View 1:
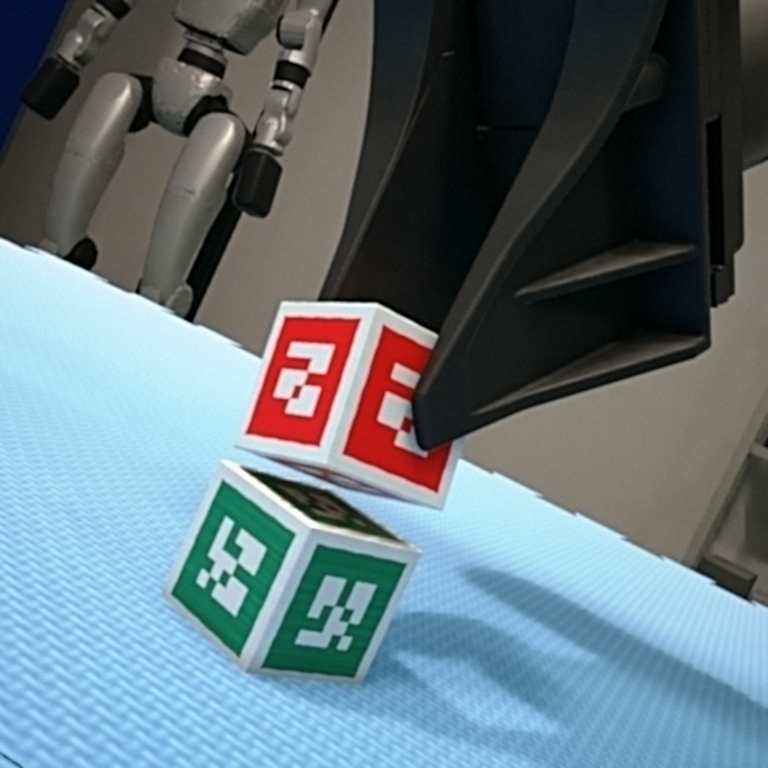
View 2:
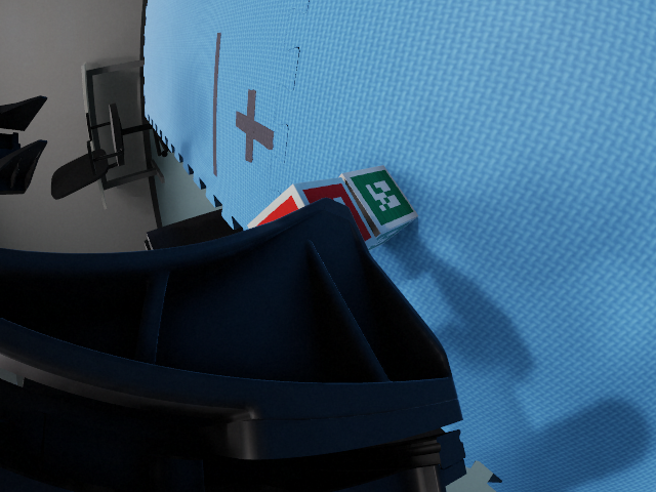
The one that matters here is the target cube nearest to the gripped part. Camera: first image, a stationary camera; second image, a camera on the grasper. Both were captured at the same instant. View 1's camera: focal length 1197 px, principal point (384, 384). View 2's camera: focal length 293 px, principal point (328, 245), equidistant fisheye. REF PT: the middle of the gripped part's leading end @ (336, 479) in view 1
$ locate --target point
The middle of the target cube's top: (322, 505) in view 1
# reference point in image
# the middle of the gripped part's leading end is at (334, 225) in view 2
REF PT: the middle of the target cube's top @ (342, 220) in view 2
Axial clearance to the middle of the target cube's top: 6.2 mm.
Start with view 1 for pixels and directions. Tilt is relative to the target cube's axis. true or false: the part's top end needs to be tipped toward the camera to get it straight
true

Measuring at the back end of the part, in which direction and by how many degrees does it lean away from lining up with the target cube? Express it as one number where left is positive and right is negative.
+7°

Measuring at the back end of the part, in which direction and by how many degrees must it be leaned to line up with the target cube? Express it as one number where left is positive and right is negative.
-7°

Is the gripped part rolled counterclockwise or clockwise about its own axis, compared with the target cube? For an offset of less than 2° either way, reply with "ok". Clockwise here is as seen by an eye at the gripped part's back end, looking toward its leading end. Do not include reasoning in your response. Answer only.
clockwise

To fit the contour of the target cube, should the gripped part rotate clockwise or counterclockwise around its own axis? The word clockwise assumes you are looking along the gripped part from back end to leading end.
counterclockwise
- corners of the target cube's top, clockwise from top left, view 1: (219, 458), (330, 487), (424, 552), (312, 526)
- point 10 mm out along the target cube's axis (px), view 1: (342, 461)
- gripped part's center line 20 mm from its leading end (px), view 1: (365, 388)
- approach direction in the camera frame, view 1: [-0.42, 0.91, 0.07]
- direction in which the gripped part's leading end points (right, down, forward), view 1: [-0.30, 0.94, -0.17]
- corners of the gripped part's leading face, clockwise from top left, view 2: (296, 211), (341, 176), (378, 242), (327, 269)
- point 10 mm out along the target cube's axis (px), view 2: (327, 226)
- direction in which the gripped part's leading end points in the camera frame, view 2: [0.56, -0.26, 0.78]
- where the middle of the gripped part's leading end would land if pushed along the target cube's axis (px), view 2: (343, 222)
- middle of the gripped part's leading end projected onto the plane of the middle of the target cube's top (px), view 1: (324, 506)

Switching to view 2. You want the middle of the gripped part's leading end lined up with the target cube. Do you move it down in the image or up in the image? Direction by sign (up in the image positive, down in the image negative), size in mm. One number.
0.6

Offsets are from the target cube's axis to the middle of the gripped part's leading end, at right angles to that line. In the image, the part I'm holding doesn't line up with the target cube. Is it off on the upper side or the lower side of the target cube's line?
lower
